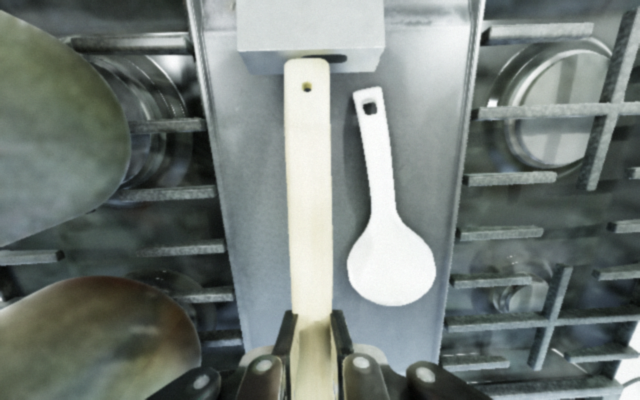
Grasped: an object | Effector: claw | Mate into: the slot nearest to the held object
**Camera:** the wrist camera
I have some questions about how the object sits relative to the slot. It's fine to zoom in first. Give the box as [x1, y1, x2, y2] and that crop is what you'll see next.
[210, 0, 450, 240]
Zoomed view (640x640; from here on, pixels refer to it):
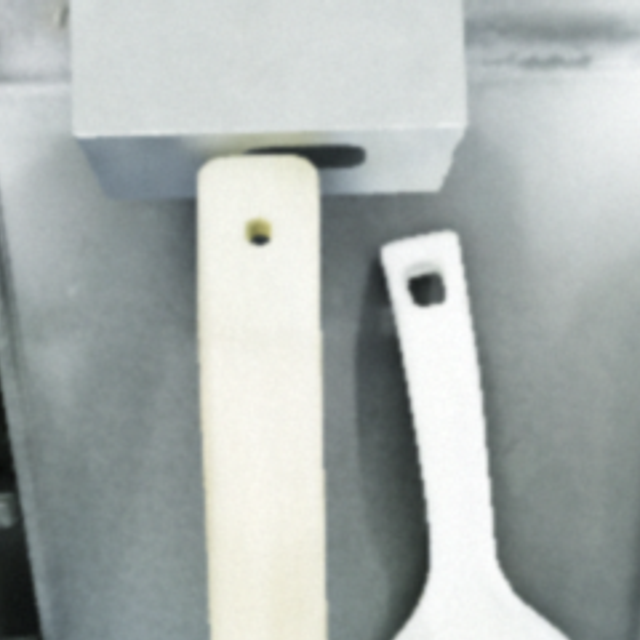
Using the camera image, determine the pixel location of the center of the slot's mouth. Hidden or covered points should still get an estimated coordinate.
x=303, y=157
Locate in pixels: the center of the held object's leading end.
x=257, y=164
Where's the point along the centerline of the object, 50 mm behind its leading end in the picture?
x=264, y=384
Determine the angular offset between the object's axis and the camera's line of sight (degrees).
50°
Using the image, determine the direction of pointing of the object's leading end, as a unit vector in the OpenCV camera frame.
[-0.04, -0.99, 0.12]
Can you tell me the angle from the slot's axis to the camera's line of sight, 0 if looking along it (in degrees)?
55°
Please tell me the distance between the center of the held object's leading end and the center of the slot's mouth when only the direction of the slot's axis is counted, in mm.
2.0 mm
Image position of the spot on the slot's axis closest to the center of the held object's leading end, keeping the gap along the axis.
x=304, y=166
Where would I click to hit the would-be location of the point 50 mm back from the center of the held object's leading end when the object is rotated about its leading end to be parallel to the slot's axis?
x=265, y=391
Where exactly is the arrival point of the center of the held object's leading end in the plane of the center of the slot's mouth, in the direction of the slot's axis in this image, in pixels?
x=257, y=156
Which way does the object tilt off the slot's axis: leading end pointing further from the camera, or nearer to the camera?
further
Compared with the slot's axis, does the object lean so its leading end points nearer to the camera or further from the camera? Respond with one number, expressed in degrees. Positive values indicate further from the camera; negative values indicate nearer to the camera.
5
